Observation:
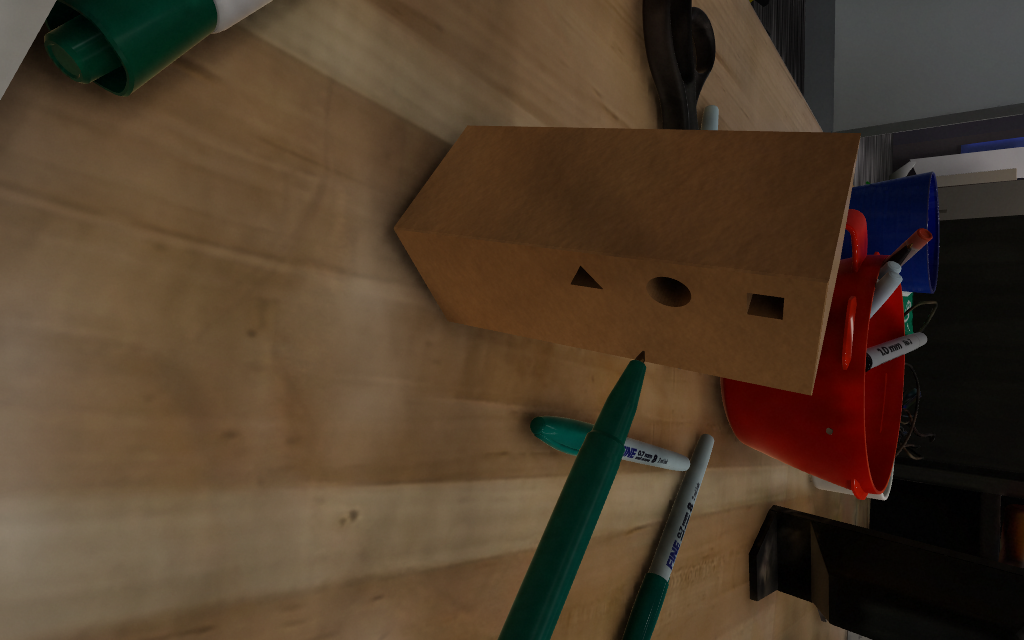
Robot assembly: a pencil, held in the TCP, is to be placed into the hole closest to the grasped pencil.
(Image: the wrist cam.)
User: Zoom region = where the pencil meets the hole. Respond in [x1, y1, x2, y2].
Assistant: [490, 200, 800, 510]
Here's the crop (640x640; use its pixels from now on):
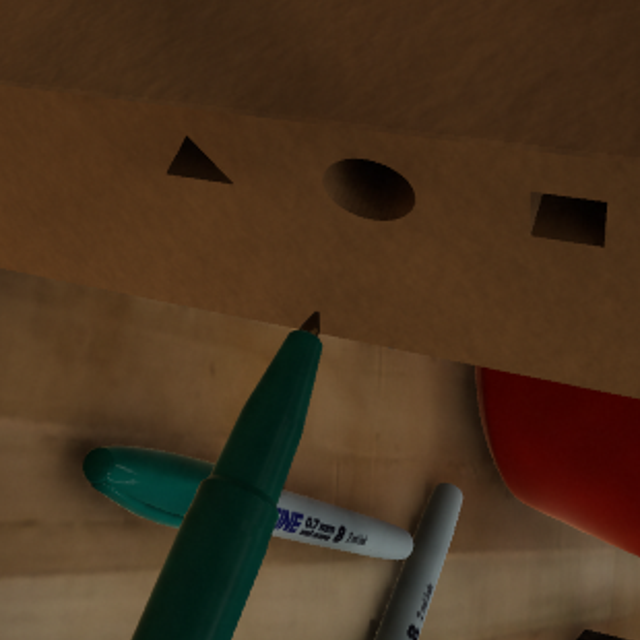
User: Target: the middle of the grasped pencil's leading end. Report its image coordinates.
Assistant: (317, 312)
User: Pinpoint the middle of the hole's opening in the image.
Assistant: (368, 190)
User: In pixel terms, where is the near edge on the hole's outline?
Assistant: (379, 162)
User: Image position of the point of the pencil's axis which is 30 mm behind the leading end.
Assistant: (206, 580)
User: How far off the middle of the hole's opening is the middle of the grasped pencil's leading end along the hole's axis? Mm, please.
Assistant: 15.3 mm
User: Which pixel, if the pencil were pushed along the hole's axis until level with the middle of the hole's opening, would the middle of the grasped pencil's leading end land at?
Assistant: (360, 200)
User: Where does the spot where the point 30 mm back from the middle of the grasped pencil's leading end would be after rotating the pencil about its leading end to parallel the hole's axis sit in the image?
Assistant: (216, 574)
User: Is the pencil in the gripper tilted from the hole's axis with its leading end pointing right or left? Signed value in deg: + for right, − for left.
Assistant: 1
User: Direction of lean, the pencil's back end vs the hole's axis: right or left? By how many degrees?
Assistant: Left, 1°
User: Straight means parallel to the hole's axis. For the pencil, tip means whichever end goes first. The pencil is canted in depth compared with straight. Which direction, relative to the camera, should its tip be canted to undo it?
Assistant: Away from the camera
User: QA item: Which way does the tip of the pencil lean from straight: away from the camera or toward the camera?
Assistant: The tip leans 6° toward the camera.
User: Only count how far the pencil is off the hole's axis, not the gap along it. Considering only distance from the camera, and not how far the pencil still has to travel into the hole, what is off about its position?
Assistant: It is too far from the camera
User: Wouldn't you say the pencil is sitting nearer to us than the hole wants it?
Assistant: No
